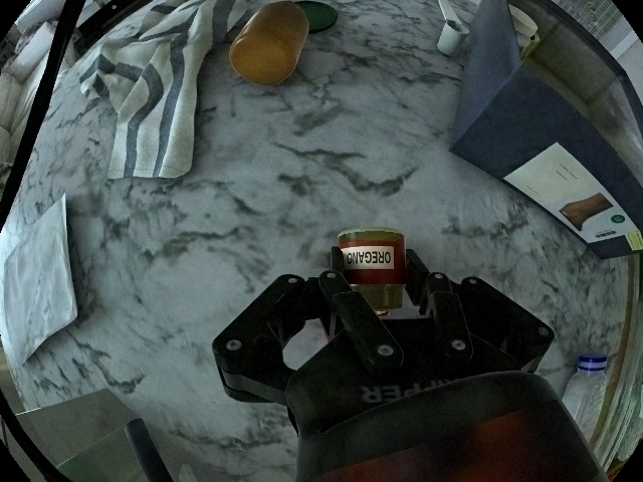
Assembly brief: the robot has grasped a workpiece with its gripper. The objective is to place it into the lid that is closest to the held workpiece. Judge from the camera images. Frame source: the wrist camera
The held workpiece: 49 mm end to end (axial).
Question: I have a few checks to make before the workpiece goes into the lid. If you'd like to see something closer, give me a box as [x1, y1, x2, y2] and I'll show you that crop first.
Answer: [290, 210, 450, 370]
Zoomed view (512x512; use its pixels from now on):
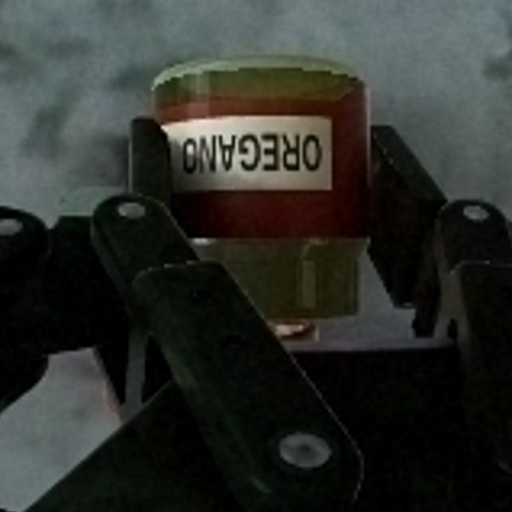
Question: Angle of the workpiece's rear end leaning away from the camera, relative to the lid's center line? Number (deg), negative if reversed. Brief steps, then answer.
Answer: If it were straight, the workpiece would be seen about 84° from end-on
It's seen about 86° from end-on
Its rear end leans 86 - 84 = 2° farther from the camera, so its leading end points closer to the camera
=> 2
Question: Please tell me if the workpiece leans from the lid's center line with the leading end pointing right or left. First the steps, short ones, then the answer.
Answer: Leading end at x=259, y=313
30 mm back along its center line: x=259, y=165
If it were straight, that would be at x=243, y=166
The difference has a component of 16.6 px right
At about 4.92 px/mm, that's 16.6 / 4.92 = 3.4 mm
Its rear end leans asin(3.4 / 30) = 7° that way, so its leading end points left
=> left
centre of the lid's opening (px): x=208, y=335
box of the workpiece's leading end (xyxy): [160, 306, 359, 322]
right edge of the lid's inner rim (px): x=309, y=323
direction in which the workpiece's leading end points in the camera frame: [-0.01, 0.98, -0.18]
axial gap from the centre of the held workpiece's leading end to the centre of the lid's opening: 3.3 mm
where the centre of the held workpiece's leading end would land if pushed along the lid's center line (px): x=261, y=329
